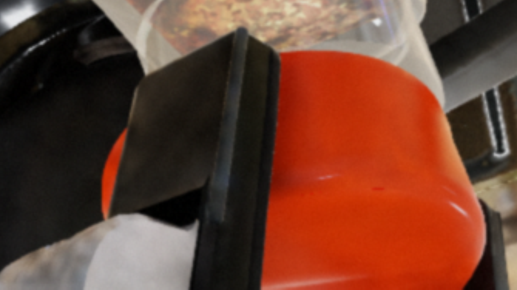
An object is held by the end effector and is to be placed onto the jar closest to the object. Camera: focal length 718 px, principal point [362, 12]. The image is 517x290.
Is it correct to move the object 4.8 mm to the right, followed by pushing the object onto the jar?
Not yet. Swing the object's back end 8 degrees further from the camera, pivoting on its leading end. Then make that move, and guide it straight on.
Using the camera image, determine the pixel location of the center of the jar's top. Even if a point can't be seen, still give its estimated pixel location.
[305, 136]
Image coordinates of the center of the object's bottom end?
[283, 173]
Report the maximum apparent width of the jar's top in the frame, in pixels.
299
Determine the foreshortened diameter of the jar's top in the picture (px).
154
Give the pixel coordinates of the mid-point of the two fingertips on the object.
[342, 128]
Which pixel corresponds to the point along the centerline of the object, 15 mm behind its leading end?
[300, 252]
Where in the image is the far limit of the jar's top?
[317, 200]
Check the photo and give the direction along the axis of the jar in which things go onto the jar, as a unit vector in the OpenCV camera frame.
[-0.25, -0.74, 0.63]
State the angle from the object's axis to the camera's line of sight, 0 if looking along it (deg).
54
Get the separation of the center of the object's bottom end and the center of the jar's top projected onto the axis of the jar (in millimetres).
5.9
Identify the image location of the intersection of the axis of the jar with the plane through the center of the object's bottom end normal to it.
[312, 166]
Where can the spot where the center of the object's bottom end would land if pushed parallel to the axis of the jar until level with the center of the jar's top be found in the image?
[277, 143]
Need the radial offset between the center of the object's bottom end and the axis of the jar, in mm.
4.8
